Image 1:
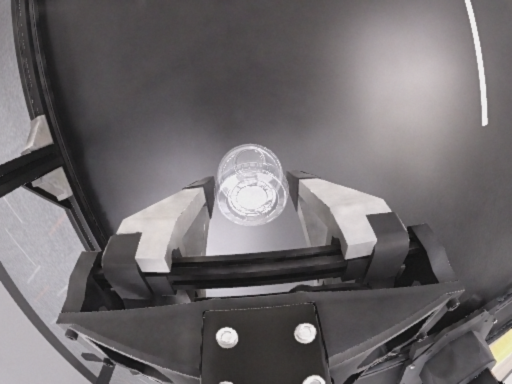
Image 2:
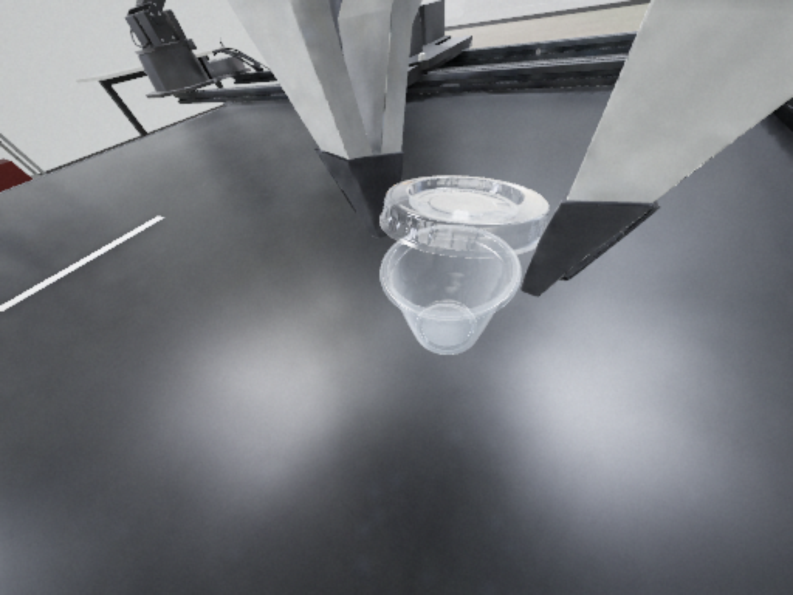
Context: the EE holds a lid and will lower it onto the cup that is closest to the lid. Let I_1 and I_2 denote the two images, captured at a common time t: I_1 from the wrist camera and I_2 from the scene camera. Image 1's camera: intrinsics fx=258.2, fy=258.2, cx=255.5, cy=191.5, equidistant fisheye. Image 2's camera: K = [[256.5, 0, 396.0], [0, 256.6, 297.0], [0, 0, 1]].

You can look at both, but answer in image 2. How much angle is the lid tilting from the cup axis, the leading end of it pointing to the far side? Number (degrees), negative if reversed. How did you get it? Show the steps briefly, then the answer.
Leading end at (459, 219)
10 mm back along its center line: (465, 183)
If it were straight, that would be at (461, 186)
The difference has a component of 3.9 px to the far side
At about 1.81 px/mm, that's 3.9 / 1.81 = 2.2 mm
Its tail end leans asin(2.2 / 10) = 13° that way, so its leading end points to the near side
Answer: -13
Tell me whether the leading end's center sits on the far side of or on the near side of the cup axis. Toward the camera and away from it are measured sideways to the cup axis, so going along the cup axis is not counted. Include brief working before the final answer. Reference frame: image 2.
Image 2: leading end at (459, 219), cup at (447, 263)
Image 1: leading end at (251, 193), cup at (250, 176)
Let g be the gap along the axis, d the offset away from image 2's camera, and s the offset to the right in image 2
s ≈ 3.1 mm
In image 2 it looks 12.8 mm out along the axis: 0.74 g + 0.67 d - 0.02 s = 12.8
In image 1 it looks 10.4 mm out along the axis: 0.31 g + 0.82 d + 0.48 s = 10.4
Solving: g = 11.5 mm, d = 6.5 mm
Answer: far side
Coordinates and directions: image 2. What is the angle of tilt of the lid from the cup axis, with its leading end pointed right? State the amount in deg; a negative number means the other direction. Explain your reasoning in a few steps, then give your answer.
Leading end at (459, 219)
10 mm back along its center line: (465, 183)
If it were straight, that would be at (461, 186)
The difference has a component of 4.0 px right
At about 3.84 px/mm, that's 4.0 / 3.84 = 1.0 mm
Its tail end leans asin(1.0 / 10) = 6° that way, so its leading end points left
Answer: -6
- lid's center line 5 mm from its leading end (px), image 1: (252, 198)
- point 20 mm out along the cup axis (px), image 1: (250, 187)
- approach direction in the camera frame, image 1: [-0.03, -0.37, 0.93]
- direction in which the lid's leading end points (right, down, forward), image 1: [-0.06, -0.58, 0.81]
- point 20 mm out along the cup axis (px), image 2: (448, 205)
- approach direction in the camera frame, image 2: [0.13, 0.65, 0.75]
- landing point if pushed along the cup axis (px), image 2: (457, 250)
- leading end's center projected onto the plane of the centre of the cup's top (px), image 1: (251, 186)
